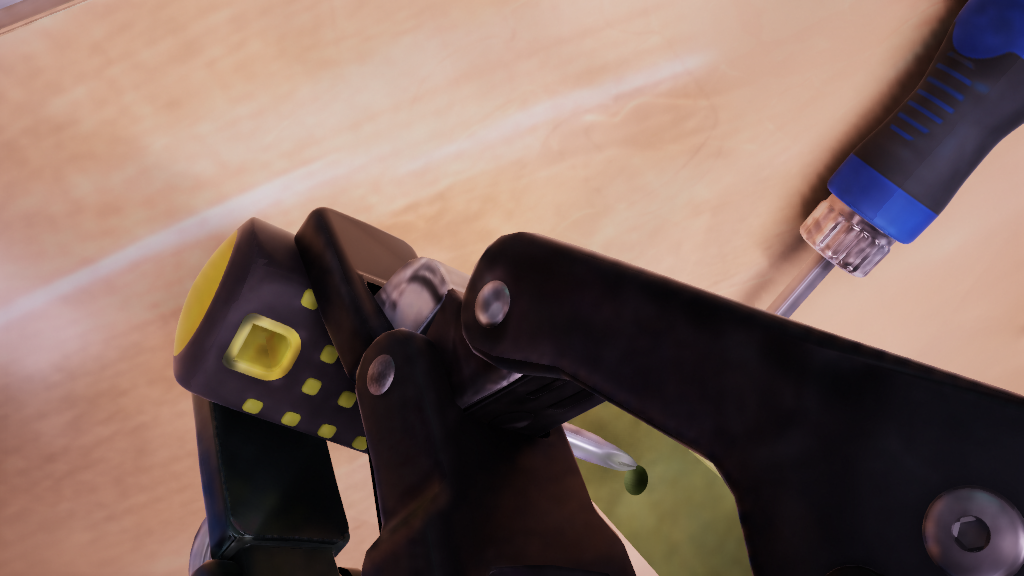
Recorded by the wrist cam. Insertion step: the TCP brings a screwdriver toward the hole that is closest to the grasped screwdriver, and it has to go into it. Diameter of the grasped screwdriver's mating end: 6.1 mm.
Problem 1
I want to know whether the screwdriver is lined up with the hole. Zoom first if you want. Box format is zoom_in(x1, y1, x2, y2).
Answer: zoom_in(570, 410, 680, 520)
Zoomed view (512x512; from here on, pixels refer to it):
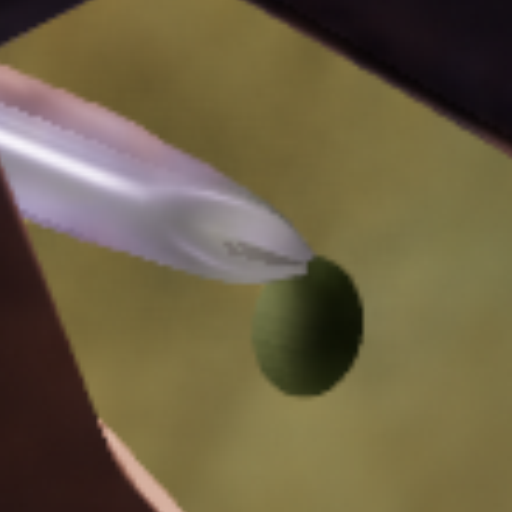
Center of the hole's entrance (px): [306, 326]
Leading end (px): [302, 259]
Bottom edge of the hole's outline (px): [291, 396]
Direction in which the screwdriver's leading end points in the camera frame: [0.79, 0.40, 0.45]
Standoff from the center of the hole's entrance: 1.7 mm
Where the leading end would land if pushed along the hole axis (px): [323, 265]
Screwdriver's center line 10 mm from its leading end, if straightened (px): [169, 223]
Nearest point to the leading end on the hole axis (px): [285, 320]
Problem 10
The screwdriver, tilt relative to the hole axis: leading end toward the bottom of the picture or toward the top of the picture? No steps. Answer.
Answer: Down
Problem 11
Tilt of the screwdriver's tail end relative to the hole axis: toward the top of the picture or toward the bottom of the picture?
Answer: Up
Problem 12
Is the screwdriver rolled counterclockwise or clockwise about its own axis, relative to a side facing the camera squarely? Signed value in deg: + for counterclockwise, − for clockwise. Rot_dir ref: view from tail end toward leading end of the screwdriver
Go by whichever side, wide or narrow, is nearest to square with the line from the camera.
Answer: -7
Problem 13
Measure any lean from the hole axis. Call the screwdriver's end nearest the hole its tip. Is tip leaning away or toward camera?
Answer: toward
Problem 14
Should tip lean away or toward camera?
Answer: away
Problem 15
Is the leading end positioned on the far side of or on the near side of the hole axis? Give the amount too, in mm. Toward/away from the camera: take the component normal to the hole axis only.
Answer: Near side, 0.3 mm
